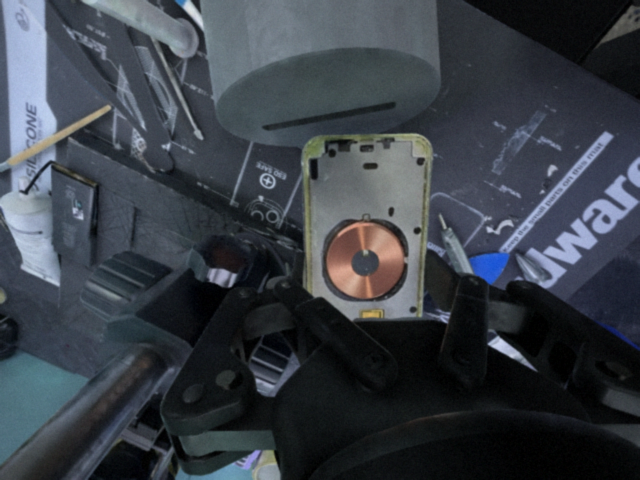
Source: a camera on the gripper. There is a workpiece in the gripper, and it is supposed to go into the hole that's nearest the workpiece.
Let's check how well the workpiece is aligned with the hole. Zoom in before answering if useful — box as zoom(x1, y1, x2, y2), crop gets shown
zoom(210, 10, 590, 390)
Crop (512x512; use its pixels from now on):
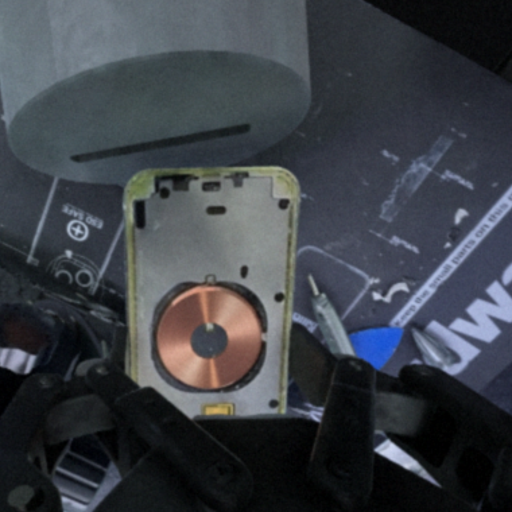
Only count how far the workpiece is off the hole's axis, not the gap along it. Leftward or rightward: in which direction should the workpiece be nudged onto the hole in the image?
Leftward
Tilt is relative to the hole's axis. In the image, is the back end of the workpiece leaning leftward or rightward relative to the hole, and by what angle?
Leftward, 6°
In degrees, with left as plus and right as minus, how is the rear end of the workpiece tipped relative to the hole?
+6°
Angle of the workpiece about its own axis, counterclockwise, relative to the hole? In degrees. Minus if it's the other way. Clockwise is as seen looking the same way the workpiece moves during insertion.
-9
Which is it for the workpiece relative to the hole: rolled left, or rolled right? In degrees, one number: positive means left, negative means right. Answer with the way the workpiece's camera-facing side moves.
-9
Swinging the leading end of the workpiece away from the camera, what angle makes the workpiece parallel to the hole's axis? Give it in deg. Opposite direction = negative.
+5
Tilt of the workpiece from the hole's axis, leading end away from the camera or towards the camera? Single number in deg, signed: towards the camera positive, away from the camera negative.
+5
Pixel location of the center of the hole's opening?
(156, 144)
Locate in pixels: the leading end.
(211, 168)
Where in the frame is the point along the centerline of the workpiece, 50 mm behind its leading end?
(209, 285)
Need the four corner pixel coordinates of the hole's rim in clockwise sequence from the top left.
(67, 156), (252, 122), (249, 132), (76, 163)
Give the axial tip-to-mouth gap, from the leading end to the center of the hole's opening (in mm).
13 mm
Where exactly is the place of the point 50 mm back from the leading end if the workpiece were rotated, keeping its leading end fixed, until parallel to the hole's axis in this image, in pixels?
(221, 285)
